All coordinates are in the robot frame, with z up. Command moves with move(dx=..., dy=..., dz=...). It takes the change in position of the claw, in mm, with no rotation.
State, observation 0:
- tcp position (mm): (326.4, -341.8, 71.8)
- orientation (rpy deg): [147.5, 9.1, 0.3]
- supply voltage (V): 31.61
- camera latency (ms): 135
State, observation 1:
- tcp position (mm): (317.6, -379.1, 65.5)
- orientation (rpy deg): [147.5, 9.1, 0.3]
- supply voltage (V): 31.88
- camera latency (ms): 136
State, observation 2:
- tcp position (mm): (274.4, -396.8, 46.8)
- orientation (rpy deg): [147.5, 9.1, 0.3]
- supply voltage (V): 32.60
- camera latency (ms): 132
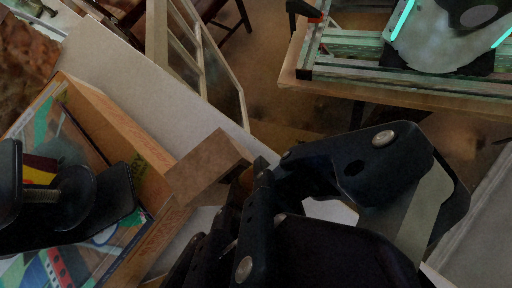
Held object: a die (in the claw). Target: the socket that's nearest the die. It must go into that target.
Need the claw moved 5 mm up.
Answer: move(dx=0.0, dy=0.0, dz=5.0)
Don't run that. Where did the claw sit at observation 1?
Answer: (317.6, -379.1, 65.5)
